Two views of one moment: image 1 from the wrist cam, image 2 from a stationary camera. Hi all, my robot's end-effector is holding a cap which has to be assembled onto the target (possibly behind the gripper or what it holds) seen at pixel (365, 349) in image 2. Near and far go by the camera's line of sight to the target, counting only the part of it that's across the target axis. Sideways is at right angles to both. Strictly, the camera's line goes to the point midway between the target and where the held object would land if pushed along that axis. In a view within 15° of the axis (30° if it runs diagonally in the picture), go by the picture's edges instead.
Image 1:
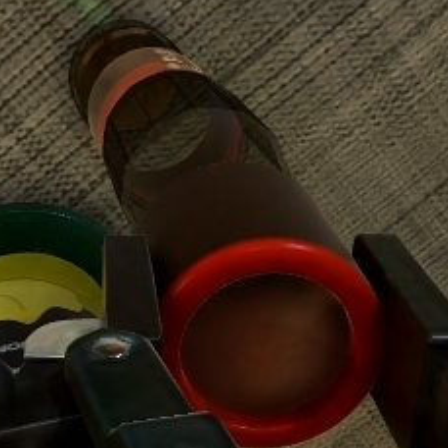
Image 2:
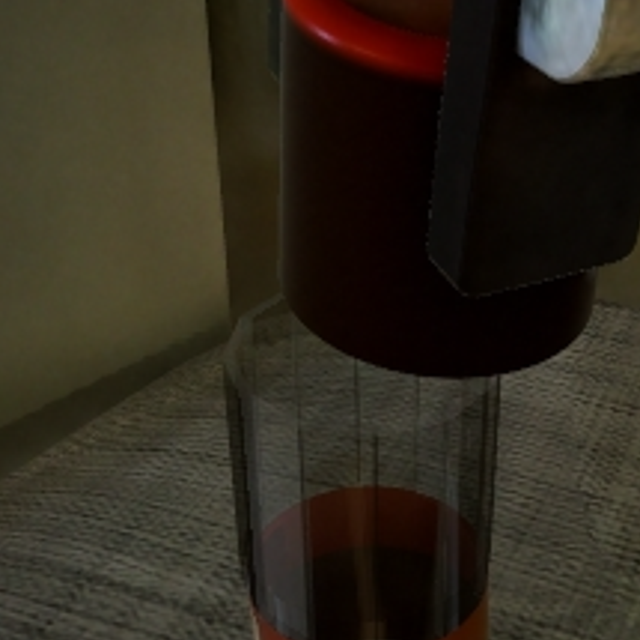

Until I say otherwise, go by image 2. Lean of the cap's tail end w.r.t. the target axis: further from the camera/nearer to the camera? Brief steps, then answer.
If it were straight, the cap would be seen about 58° from end-on
It's seen about 55° from end-on
Its tail end leans 58 - 55 = 3° nearer to the camera, so its leading end points further from the camera
=> Nearer

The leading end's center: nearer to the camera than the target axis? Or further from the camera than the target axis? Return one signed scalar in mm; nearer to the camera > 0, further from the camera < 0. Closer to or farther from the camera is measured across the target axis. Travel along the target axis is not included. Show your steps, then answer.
Image 2: leading end at (437, 279), target at (365, 349)
Image 1: leading end at (229, 256), target at (205, 191)
Let g be the gap along the axis, d the offset away from image 2's camera, and s the offset to the right in image 2
s ≈ 8.6 mm
In image 2 it looks 8.4 mm out along the axis: 0.82 g + 0.57 d - 0.02 s = 8.4
In image 1 it looks 12.9 mm out along the axis: 0.38 g + 0.8 d + 0.47 s = 12.9
Solving: g = 4.1 mm, d = 9.1 mm
=> -9.1

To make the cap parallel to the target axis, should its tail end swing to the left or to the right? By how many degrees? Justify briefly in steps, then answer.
Leading end at (437, 279)
10 mm back along its center line: (446, 210)
If it were straight, that would be at (439, 207)
The difference has a component of 6.6 px to the right
At about 8.46 px/mm, that's 6.6 / 8.46 = 0.8 mm
Its tail end leans asin(0.8 / 10) = 5° that way, so its leading end points to the left
=> Left, 5 deg

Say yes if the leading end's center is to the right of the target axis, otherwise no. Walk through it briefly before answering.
Leading end at (437, 279), target at (365, 349)
Gap along the axis ≈ 4.0 mm
Pushed straight on, it lands at (437, 306)
Its miss has a component of 71.4 px to the right
Scale that way ≈ 8.26 px/mm
Offset = 71.4 / 8.26 = 8.6 mm
=> Yes

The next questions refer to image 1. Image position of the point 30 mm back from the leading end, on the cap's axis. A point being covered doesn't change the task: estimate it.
(254, 334)

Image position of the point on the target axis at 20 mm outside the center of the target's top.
(229, 229)

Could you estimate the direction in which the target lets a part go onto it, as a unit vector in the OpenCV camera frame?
[-0.08, -0.35, 0.93]

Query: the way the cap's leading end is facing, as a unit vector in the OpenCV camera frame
[0.01, -0.39, 0.92]

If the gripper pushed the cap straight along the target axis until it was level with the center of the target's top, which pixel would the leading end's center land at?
(225, 248)
